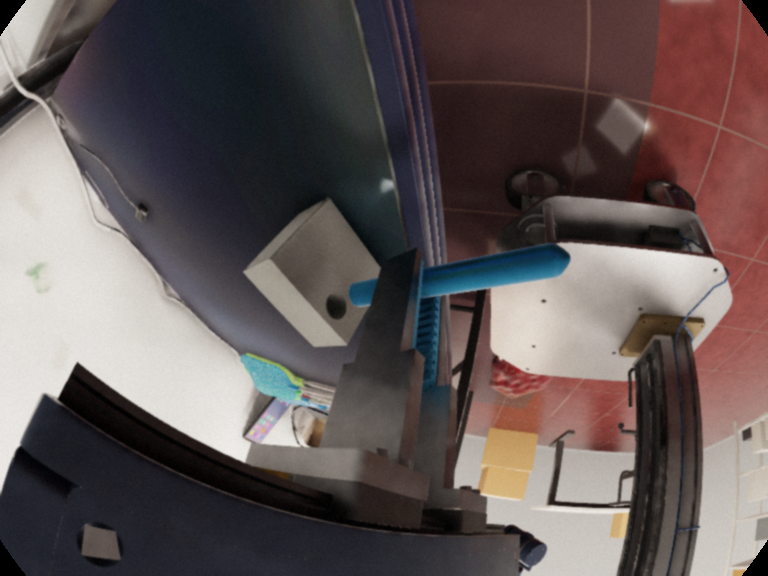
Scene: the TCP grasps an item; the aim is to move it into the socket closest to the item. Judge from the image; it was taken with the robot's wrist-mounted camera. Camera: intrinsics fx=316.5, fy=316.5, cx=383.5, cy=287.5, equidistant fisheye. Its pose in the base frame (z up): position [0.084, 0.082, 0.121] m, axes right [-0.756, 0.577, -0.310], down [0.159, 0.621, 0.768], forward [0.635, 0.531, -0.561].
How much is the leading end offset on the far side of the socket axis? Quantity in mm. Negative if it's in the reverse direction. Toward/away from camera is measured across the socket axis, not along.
-4.4
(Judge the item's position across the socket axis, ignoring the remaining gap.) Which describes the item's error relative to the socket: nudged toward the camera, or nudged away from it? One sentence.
It's nudged toward the camera.
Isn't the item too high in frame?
Yes
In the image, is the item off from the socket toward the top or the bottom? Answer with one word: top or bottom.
top
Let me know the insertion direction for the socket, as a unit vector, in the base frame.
[1.00, 0.00, 0.00]
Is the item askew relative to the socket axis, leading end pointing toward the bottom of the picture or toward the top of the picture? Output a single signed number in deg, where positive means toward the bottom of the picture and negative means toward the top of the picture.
-1
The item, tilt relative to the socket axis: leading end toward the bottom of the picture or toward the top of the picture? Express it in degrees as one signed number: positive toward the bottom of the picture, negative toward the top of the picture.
-1
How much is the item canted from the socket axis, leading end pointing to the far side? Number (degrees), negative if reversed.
-2
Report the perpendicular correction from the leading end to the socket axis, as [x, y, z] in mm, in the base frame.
[0.0, 5.7, -0.5]
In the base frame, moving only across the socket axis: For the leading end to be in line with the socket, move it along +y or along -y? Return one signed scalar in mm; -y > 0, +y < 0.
-5.7
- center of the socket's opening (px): (336, 306)
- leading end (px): (357, 294)
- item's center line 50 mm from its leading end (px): (452, 278)
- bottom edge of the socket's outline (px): (339, 319)
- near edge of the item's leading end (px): (348, 296)
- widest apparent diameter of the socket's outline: 27 px
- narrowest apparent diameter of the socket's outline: 20 px
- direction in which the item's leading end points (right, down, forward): [-0.78, 0.14, 0.61]
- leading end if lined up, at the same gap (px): (364, 300)
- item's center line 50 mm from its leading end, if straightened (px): (449, 275)
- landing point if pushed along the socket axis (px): (328, 300)
